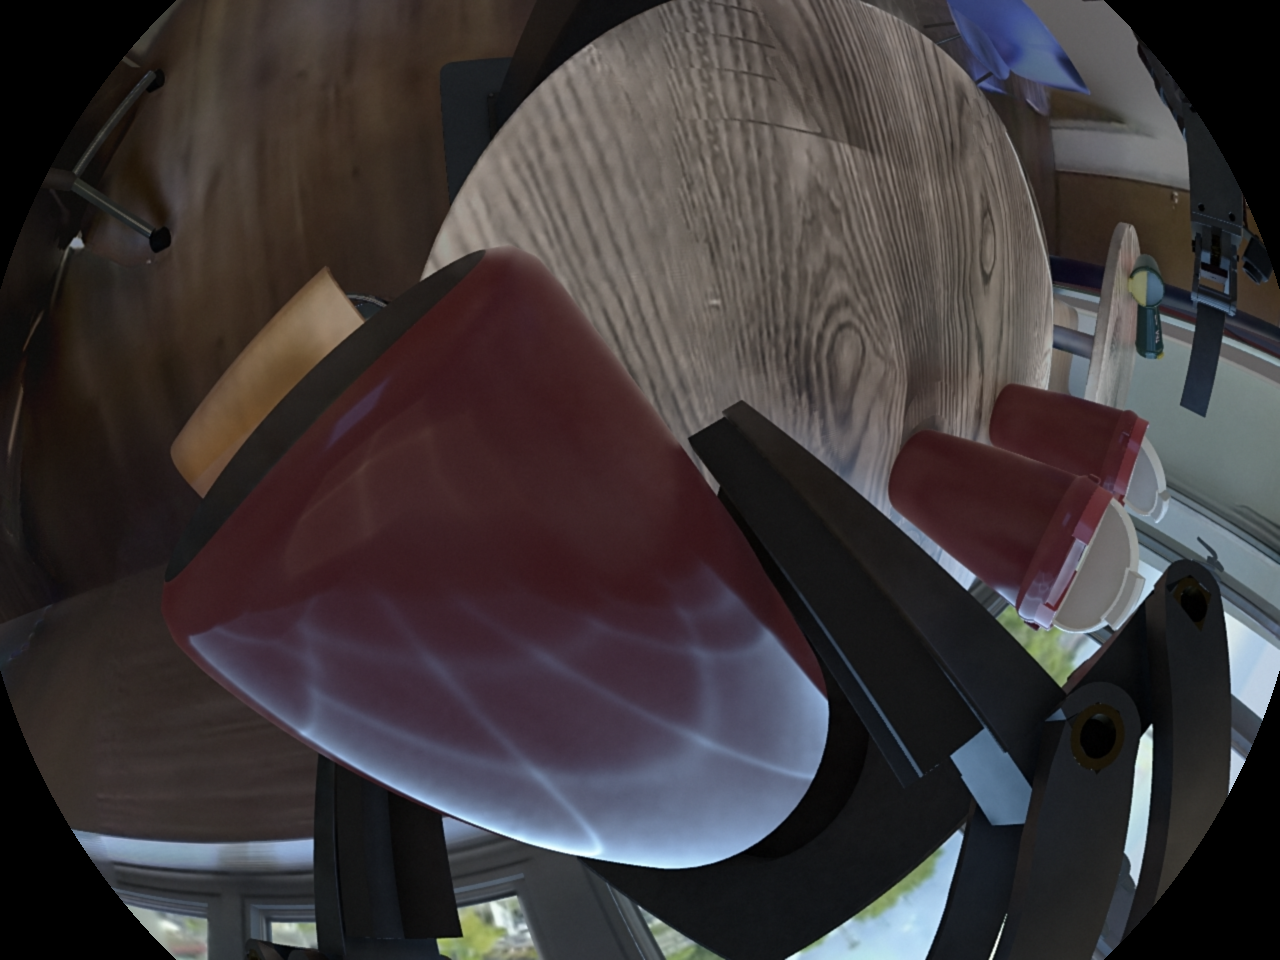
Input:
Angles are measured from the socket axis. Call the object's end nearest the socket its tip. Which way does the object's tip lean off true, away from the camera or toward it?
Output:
Away
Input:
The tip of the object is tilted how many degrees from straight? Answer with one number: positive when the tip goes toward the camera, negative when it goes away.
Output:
-12°
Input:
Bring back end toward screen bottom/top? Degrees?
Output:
Toward screen bottom, 7°
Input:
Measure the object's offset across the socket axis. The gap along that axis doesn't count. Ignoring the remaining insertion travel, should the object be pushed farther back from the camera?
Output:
No.
